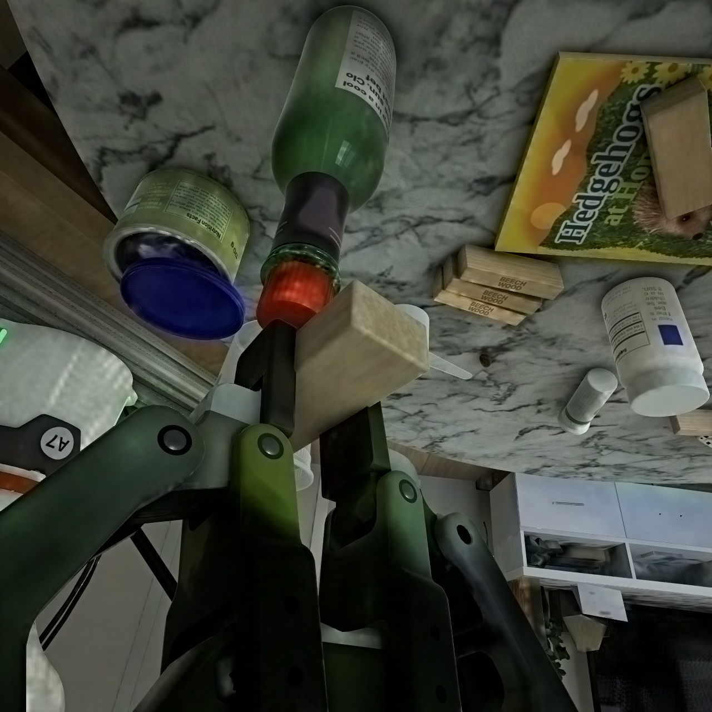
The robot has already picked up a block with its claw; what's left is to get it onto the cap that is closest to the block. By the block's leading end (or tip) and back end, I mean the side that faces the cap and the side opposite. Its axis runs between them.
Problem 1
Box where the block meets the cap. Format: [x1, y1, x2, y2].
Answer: [150, 250, 430, 530]
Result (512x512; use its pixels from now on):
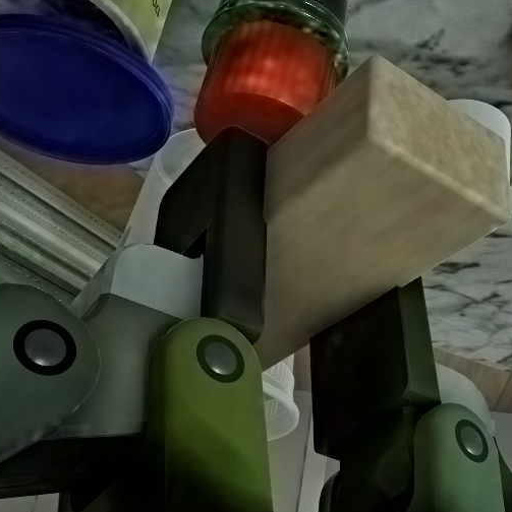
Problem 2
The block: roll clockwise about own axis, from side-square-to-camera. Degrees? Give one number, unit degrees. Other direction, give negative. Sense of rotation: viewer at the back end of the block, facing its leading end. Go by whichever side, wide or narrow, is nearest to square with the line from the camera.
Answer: 31
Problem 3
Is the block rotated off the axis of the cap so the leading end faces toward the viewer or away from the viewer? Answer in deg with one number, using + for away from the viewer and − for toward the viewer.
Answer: 6
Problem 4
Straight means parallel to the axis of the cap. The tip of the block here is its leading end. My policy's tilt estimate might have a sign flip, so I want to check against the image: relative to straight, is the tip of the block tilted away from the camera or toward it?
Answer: The tip is tilted away from the camera.
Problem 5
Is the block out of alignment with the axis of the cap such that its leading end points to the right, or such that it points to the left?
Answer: left
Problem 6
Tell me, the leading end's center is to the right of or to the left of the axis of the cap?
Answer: right
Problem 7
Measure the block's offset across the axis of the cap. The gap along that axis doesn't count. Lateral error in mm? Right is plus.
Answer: 7.7 mm
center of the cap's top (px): [257, 135]
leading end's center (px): [288, 217]
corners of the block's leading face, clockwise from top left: [115, 281], [374, 48], [509, 136], [232, 328]
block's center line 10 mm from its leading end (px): [282, 268]
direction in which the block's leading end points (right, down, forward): [0.03, -0.78, 0.63]
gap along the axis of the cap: 15.8 mm
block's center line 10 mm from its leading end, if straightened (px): [278, 271]
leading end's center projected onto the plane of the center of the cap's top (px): [302, 141]
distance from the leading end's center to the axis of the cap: 7.8 mm
